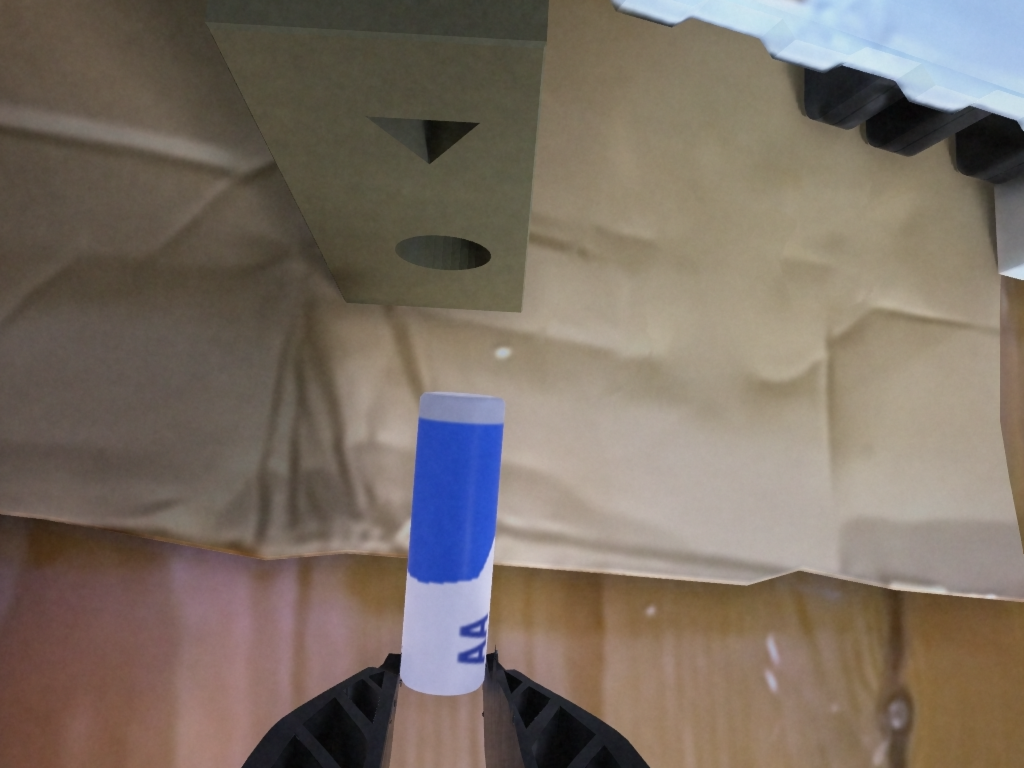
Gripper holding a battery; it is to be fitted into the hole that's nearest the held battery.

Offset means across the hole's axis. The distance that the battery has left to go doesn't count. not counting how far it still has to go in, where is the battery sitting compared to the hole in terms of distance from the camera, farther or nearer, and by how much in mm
nearer, 10.6 mm

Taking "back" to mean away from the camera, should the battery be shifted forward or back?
back

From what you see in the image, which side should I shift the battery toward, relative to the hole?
The left

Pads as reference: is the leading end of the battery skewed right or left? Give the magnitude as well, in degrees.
0°

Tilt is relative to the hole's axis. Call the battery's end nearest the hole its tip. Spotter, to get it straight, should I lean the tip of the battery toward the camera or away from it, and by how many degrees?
Away from the camera, 15°
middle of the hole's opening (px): (443, 253)
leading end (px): (463, 394)
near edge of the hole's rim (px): (443, 235)
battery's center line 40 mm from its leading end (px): (445, 629)
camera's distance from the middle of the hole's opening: 17.8 cm
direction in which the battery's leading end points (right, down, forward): [0.08, -1.00, -0.03]
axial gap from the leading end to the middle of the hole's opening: 28.7 mm
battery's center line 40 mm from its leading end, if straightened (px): (446, 639)
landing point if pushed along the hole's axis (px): (474, 234)
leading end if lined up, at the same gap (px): (432, 404)
